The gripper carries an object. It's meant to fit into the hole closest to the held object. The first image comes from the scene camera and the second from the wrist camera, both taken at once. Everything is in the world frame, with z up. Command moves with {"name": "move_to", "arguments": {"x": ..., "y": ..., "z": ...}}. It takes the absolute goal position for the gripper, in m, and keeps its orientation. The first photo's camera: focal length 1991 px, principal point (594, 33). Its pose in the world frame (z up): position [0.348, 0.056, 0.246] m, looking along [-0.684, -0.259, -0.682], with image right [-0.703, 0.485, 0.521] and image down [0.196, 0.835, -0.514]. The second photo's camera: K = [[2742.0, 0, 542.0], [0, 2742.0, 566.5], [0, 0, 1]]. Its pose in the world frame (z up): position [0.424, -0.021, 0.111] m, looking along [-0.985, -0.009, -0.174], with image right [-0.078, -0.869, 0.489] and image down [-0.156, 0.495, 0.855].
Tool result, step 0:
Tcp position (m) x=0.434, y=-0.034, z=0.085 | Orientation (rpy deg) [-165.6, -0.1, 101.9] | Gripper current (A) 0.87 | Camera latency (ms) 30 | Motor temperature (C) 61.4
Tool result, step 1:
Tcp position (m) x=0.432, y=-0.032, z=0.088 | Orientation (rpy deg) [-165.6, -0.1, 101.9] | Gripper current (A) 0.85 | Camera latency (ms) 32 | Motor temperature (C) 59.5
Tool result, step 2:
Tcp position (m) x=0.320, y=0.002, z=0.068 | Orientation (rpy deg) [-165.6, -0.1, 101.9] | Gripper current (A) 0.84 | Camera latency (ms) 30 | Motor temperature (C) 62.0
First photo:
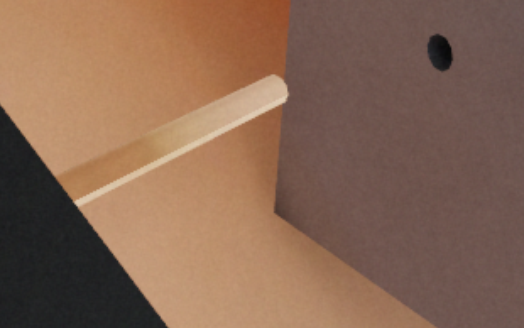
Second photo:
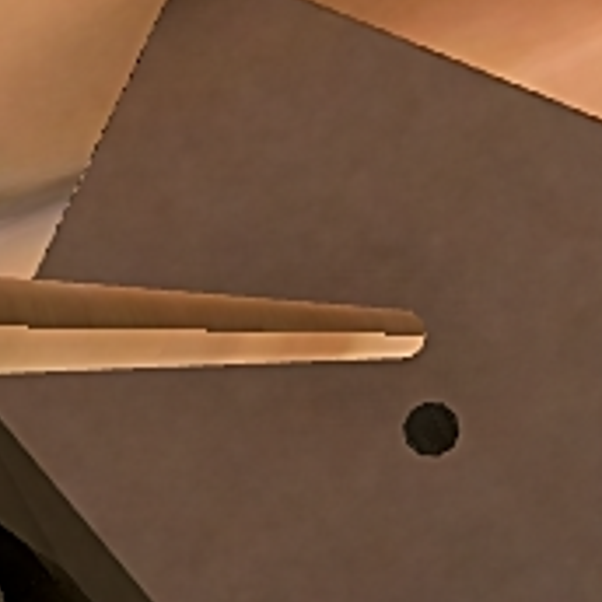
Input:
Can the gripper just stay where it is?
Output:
{"name": "move_to", "arguments": {"x": 0.320, "y": 0.002, "z": 0.068}}
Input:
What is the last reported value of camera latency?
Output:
30 ms
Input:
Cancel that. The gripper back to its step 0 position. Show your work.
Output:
Now at x=0.320, y=0.002, z=0.068
Move by x=0.114, y=-0.036, z=0.017
x: 0.320 + 0.114 = 0.434
y: 0.002 - 0.036 = -0.034
z: 0.068 + 0.017 = 0.085
So: {"name": "move_to", "arguments": {"x": 0.434, "y": -0.034, "z": 0.085}}
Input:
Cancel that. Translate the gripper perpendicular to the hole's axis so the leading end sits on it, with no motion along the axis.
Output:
{"name": "move_to", "arguments": {"x": 0.320, "y": 0.004, "z": 0.070}}
